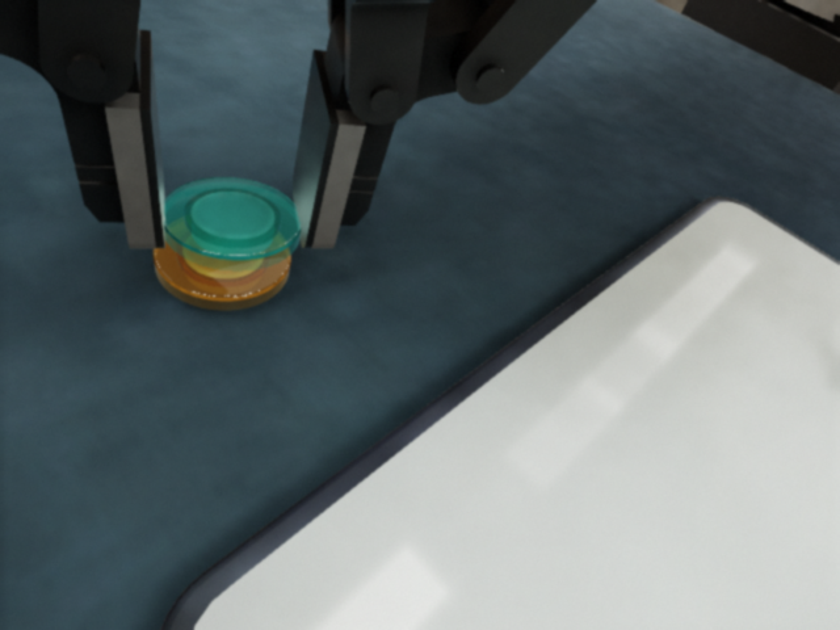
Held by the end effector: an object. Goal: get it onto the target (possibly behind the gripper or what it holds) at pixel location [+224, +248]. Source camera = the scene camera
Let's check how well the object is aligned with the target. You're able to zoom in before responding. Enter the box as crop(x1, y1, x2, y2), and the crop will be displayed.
crop(80, 140, 330, 390)
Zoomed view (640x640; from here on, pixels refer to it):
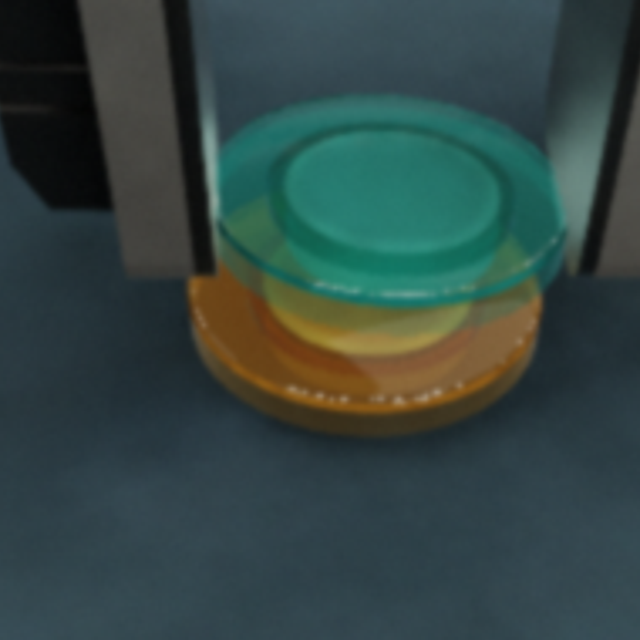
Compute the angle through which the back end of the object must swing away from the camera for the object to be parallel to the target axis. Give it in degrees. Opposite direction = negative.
-3
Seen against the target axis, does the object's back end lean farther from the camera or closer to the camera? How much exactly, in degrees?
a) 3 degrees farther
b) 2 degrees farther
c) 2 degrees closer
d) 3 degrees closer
a
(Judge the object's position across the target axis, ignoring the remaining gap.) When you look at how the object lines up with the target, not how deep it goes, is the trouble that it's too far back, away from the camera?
Yes
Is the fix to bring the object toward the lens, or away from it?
Toward the lens, 2.1 mm.
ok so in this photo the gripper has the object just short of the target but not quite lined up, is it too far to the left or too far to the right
too far to the right
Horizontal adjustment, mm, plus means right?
-1.8 mm
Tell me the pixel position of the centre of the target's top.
(371, 276)
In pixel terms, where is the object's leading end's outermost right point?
(563, 248)
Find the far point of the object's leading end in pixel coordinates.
(393, 142)
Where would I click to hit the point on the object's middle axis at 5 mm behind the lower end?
(394, 192)
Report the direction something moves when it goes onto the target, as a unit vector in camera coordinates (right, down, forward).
[-0.23, 0.67, 0.70]
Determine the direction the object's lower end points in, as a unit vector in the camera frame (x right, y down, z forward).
[-0.23, 0.71, 0.66]
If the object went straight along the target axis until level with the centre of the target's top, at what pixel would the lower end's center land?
(392, 261)
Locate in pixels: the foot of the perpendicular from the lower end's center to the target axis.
(371, 252)
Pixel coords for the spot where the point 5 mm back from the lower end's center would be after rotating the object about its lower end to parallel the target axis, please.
(393, 194)
